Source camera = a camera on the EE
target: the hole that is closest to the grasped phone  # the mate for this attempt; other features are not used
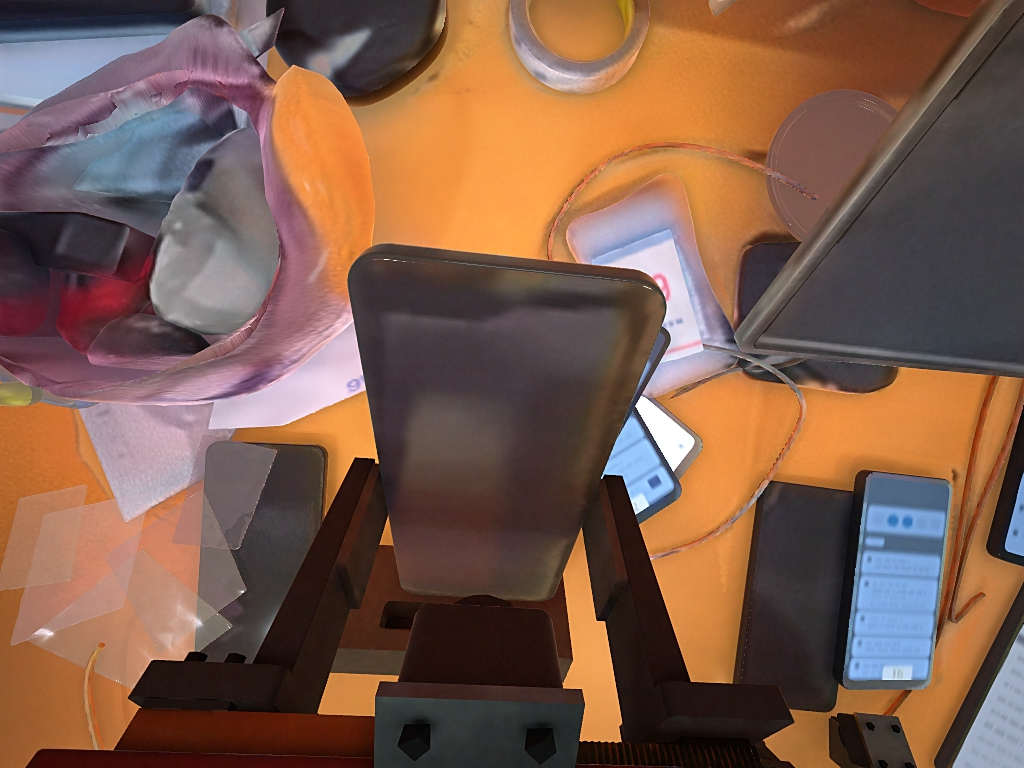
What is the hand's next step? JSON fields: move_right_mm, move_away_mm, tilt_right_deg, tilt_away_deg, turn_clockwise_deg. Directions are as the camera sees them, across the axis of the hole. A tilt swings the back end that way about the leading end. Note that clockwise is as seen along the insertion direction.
{"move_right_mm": -8.8, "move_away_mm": -1.7, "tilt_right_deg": 1, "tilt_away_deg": 6, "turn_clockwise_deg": 0}

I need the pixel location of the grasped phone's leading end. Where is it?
(478, 589)

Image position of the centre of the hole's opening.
(458, 617)

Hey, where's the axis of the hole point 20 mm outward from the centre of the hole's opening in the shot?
(459, 597)

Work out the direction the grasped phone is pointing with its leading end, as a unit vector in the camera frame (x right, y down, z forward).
[-0.10, 0.77, 0.63]

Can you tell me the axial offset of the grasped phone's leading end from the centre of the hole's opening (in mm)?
25

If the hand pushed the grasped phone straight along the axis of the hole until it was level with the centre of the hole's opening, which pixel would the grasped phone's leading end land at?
(475, 615)

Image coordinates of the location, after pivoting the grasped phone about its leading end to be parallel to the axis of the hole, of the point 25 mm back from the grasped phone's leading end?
(481, 560)
